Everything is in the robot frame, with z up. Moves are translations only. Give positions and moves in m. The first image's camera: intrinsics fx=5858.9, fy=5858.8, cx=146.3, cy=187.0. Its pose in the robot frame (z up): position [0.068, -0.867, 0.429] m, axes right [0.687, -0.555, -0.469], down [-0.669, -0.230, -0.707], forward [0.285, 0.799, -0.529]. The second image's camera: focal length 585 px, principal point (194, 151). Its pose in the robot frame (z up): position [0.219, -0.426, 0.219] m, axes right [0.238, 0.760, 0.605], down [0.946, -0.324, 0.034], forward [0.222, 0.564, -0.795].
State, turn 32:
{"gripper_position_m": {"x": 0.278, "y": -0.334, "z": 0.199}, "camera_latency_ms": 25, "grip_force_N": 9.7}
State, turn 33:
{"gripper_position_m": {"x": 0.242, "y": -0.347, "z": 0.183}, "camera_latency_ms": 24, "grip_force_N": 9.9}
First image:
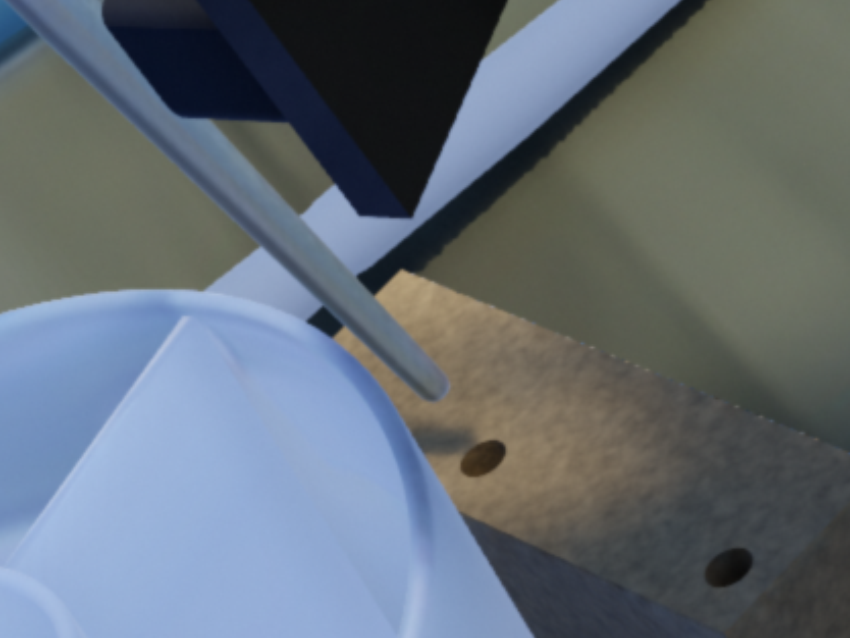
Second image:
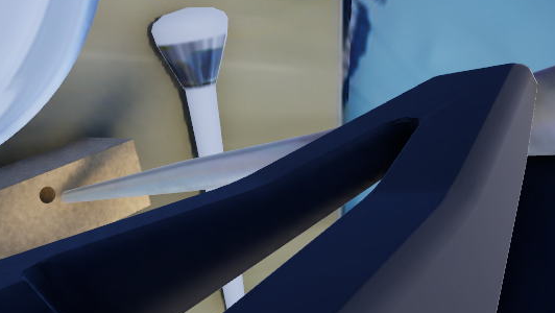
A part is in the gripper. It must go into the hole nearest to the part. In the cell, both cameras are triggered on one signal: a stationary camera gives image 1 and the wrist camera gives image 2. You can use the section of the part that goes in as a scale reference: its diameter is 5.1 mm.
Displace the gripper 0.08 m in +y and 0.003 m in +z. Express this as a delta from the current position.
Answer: {"x": 0.000, "y": 0.080, "z": 0.003}
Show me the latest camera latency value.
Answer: 24 ms
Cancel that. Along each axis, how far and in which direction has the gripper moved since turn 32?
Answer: {"x": -0.036, "y": -0.013, "z": -0.016}
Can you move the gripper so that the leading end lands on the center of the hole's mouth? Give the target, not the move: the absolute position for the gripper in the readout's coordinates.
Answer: {"x": 0.241, "y": -0.349, "z": 0.174}
